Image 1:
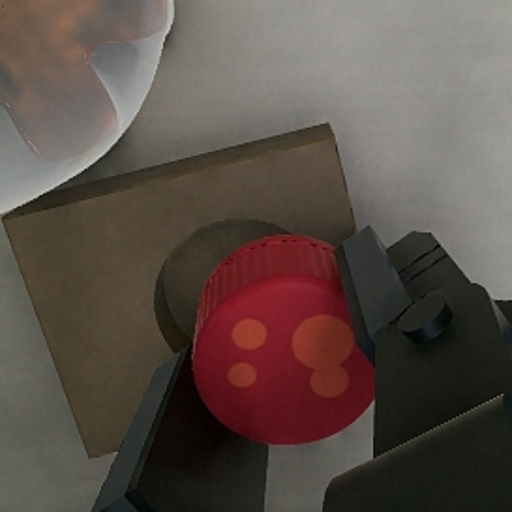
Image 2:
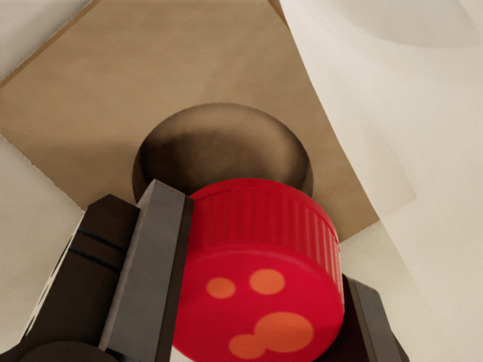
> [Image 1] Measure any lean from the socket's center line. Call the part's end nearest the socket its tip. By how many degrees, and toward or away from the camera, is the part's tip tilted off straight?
4 degrees, toward the camera.
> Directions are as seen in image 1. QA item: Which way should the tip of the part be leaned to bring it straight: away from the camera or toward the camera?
The tip should be leaned 4° away from the camera.
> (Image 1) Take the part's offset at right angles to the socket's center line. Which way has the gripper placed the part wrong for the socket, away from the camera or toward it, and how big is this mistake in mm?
Toward the camera, 2.8 mm.
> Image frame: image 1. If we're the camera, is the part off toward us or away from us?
toward us
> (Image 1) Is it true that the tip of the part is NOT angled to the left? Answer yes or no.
no
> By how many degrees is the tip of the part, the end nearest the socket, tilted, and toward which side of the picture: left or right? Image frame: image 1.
3° to the left
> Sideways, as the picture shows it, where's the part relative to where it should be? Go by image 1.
Too far right
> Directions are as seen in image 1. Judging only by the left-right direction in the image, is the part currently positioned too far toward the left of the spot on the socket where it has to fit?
No
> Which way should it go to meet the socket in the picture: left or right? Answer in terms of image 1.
Left
